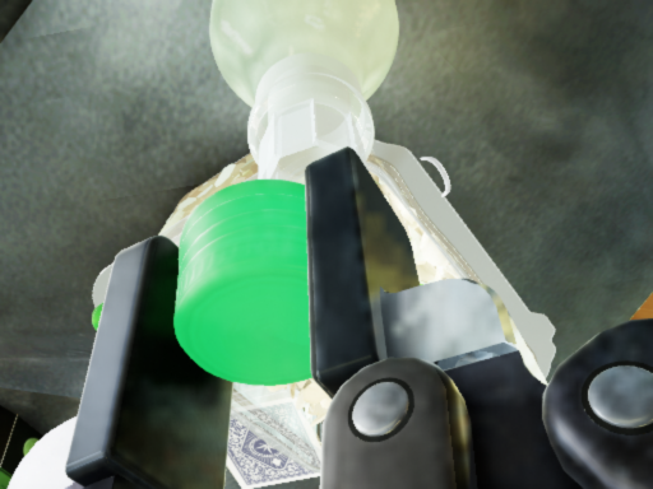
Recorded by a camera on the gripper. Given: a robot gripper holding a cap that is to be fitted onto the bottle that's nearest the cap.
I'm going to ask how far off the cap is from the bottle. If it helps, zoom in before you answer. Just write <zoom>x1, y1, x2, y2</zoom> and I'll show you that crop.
<zoom>70, 50, 440, 420</zoom>
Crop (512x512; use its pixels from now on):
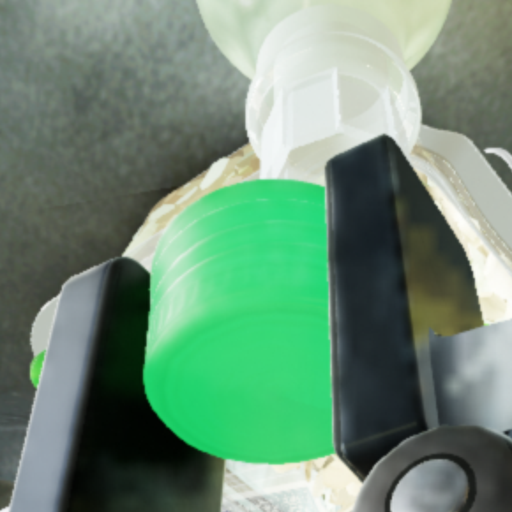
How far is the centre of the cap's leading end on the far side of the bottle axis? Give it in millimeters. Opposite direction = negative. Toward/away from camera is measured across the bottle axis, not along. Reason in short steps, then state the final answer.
Leading end at (274, 264), bottle at (338, 189)
Gap along the axis ≈ 22.8 mm
Pushed straight on, it lands at (276, 147)
Its miss has a component of 43.0 px towards the camera
Scale that way ≈ 6.47 px/mm
Offset = 43.0 / 6.47 = 6.6 mm
Answer: -6.6
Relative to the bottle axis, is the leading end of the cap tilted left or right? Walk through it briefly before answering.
Leading end at (274, 264)
10 mm back along its center line: (276, 330)
If it were straight, that would be at (272, 328)
The difference has a component of 3.3 px right
At about 10.1 px/mm, that's 3.3 / 10.1 = 0.3 mm
Its back end leans asin(0.3 / 10) = 2° that way, so its leading end points left
Answer: left
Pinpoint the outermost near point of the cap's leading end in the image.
(268, 169)
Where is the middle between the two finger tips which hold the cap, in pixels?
(279, 275)
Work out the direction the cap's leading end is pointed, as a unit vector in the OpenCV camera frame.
[-0.08, -0.67, 0.74]
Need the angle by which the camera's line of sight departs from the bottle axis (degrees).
36 deg
